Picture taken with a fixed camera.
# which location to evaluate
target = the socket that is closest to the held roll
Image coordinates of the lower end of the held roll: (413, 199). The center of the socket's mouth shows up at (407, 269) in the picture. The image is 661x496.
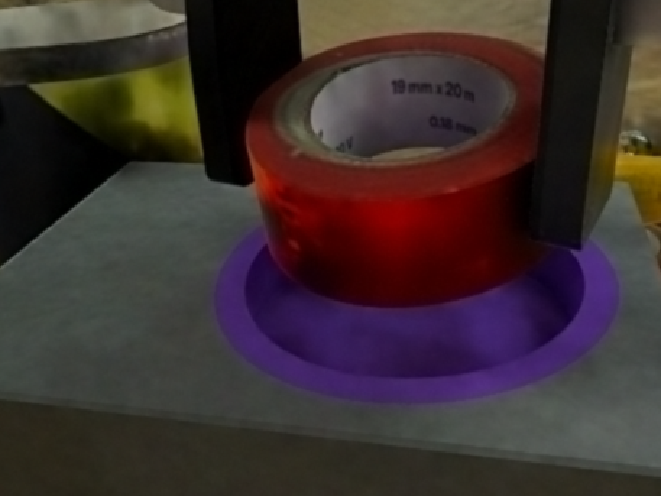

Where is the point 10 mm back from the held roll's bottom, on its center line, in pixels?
(408, 147)

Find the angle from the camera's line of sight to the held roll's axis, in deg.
55 degrees

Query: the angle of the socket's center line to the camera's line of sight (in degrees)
60 degrees

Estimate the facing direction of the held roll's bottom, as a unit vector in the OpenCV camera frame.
[0.14, 0.83, 0.54]

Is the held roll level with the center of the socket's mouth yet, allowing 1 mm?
No

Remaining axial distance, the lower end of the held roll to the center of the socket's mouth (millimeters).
11 mm

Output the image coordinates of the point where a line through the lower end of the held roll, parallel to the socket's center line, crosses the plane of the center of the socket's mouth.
(413, 257)

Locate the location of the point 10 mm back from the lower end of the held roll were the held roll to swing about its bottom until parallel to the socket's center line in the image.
(413, 142)

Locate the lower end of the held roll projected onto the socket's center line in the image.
(407, 210)

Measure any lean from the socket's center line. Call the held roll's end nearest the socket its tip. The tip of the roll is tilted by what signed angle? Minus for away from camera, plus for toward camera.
-11°

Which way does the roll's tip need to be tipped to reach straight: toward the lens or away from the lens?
Toward the lens, by 11°.

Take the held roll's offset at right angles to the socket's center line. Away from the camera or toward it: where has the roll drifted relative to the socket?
Away from it

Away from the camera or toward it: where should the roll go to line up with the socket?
Toward it

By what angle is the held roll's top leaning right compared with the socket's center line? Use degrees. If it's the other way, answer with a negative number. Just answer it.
-5
